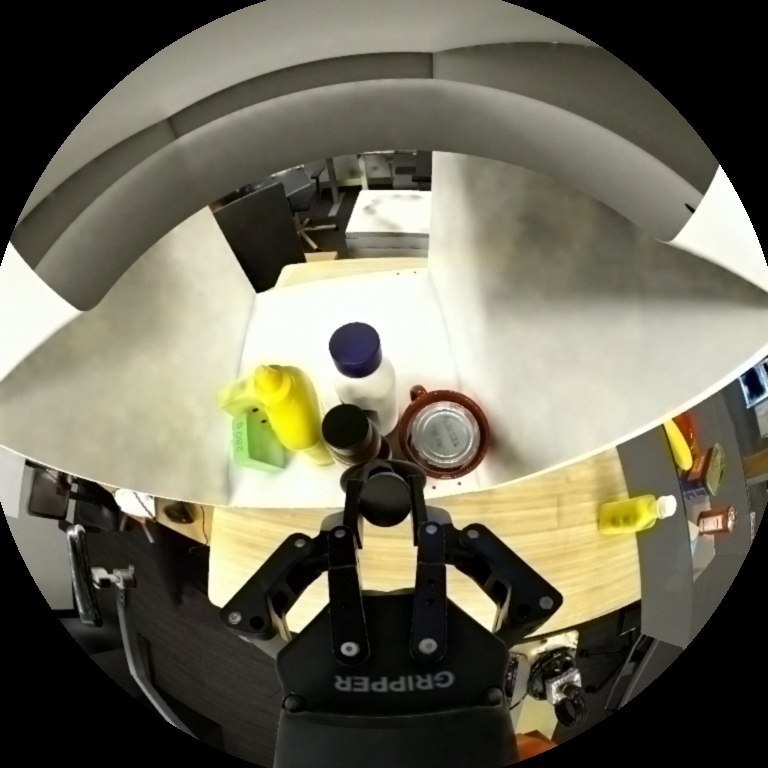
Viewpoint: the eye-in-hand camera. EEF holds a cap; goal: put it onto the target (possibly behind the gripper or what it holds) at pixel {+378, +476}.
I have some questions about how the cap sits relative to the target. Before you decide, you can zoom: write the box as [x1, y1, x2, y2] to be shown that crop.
[310, 430, 450, 570]
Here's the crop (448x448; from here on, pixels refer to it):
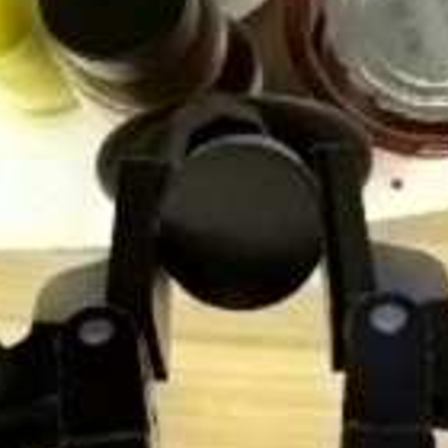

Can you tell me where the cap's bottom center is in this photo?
[242, 209]

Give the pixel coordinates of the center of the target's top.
[220, 148]

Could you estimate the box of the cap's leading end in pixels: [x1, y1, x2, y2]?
[166, 134, 318, 282]

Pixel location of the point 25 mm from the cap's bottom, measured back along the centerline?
[240, 225]

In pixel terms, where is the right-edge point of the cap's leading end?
[320, 207]

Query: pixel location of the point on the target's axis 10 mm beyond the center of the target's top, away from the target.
[216, 142]

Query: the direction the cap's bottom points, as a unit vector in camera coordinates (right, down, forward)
[0.02, 0.29, 0.96]

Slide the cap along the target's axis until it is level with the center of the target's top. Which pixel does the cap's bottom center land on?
[244, 211]

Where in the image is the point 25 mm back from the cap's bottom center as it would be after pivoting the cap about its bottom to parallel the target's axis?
[233, 201]

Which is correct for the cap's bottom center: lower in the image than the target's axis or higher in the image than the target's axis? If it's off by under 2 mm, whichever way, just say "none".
lower

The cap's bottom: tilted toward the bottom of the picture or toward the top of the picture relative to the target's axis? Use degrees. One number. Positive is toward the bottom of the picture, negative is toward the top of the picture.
-9.4

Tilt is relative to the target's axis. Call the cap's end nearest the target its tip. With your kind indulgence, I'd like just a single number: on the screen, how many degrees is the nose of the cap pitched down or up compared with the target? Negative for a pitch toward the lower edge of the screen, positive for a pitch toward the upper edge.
+9.4°
